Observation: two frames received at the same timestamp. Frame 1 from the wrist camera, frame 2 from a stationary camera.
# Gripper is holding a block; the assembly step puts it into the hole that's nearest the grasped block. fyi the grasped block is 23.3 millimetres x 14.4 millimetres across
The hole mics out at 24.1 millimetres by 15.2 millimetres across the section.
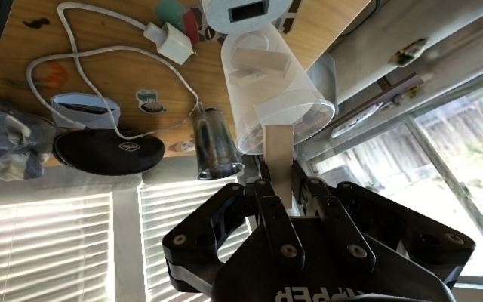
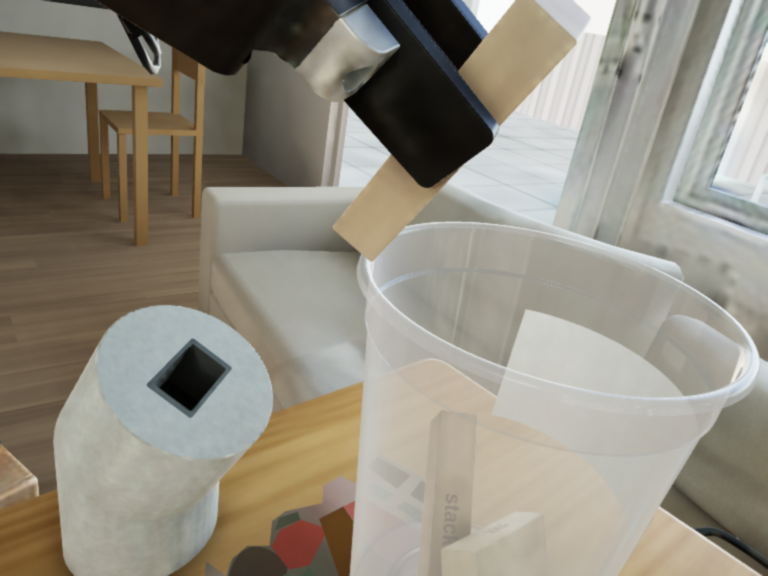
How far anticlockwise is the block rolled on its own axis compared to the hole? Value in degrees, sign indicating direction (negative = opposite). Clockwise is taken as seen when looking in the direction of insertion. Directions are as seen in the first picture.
-2.2
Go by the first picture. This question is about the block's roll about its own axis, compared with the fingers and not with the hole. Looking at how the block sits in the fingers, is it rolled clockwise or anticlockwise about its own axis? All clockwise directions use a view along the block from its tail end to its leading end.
Clockwise
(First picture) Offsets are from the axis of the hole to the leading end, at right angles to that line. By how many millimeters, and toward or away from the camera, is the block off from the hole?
16 mm away from the camera.
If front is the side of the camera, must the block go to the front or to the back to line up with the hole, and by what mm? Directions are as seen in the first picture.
To the front, 16 mm.
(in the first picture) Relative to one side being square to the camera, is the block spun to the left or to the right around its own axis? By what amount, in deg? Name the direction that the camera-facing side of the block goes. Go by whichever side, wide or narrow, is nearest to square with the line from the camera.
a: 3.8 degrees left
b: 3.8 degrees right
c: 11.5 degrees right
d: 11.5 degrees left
c
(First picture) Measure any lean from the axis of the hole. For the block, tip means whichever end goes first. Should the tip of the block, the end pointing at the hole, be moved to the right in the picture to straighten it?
No
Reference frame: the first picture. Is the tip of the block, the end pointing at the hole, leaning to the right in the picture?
Yes
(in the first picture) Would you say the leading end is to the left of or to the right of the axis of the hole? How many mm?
Right, 6 mm
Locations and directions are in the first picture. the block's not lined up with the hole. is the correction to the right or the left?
to the left
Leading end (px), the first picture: (277, 124)
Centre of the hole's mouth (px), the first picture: (248, 11)
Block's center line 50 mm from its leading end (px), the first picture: (277, 180)
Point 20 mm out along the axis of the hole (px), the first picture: (254, 41)
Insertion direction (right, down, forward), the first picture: [-0.20, -0.97, -0.15]
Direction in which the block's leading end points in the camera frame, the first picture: [-0.04, -0.98, -0.18]
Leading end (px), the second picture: (368, 226)
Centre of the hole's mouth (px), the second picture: (191, 376)
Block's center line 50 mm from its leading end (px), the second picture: (481, 96)
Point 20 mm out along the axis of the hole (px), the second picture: (216, 341)
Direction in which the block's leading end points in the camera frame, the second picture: [-0.54, 0.53, 0.65]
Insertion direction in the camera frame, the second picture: [-0.57, 0.63, 0.52]
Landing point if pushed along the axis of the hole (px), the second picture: (237, 386)
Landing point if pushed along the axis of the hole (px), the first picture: (259, 20)
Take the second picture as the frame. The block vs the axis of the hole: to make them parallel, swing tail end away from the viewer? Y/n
Yes
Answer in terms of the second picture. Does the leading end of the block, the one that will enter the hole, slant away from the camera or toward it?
away
